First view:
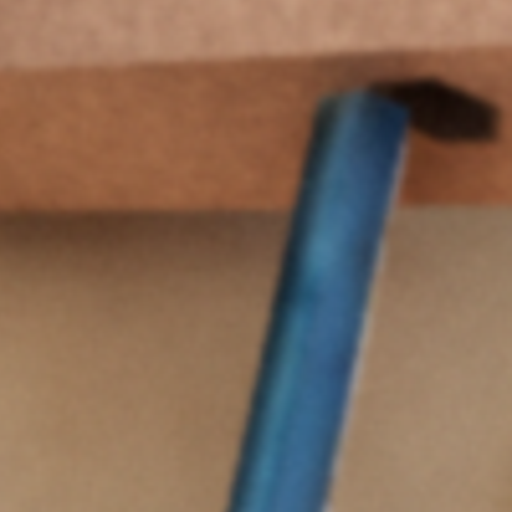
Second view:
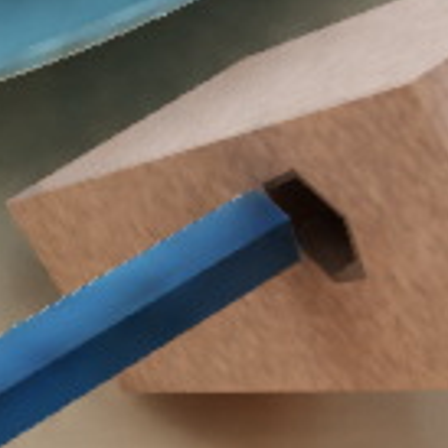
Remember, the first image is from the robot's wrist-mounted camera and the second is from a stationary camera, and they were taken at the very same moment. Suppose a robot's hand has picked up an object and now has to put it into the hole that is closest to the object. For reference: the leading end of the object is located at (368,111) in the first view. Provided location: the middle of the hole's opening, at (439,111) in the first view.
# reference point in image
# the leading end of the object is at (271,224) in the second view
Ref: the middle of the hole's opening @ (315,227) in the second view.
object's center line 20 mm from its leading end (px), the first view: (315,353)
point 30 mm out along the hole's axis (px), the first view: (348,489)
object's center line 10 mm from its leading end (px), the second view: (166,287)
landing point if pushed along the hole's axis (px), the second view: (275,221)
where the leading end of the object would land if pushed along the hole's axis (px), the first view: (369,106)
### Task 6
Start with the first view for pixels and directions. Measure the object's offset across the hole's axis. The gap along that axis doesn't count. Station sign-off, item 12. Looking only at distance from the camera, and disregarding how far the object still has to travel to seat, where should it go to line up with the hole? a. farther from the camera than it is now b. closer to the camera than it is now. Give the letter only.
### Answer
b
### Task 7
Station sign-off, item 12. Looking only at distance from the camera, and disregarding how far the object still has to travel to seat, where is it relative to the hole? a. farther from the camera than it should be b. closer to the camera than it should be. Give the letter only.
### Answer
a
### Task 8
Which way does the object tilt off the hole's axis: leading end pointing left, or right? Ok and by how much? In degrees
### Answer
1.4 deg left
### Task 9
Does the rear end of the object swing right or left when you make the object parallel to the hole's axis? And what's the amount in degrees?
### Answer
1.4 deg left
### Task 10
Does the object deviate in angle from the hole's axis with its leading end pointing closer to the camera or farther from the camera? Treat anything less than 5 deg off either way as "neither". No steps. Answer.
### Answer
neither
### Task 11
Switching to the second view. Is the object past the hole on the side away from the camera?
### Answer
Yes
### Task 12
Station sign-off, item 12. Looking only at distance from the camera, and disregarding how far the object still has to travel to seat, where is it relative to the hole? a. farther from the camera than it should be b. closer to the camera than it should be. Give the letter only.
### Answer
a
